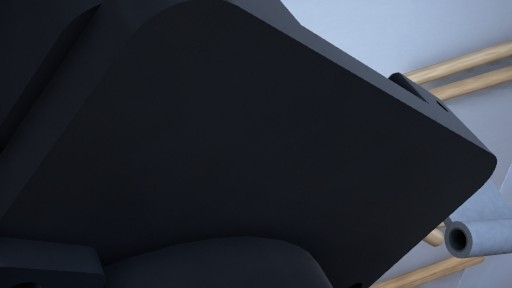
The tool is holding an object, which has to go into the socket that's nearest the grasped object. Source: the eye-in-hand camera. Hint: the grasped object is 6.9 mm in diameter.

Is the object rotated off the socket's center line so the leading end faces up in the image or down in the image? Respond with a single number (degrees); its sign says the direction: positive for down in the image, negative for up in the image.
22
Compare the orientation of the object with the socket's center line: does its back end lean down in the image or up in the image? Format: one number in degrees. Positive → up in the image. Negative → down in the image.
22
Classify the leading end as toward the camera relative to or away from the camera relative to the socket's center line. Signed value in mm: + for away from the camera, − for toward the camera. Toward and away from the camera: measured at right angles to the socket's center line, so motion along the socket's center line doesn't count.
6.7
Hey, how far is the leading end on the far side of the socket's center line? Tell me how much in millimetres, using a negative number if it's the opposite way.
6.7
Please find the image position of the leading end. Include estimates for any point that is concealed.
[437, 239]
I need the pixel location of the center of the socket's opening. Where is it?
[458, 239]
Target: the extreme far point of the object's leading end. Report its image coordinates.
[430, 239]
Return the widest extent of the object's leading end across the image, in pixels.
17
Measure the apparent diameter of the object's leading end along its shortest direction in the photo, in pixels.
14
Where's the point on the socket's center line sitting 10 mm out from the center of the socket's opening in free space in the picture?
[439, 241]
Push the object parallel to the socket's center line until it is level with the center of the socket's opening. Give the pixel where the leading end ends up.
[445, 238]
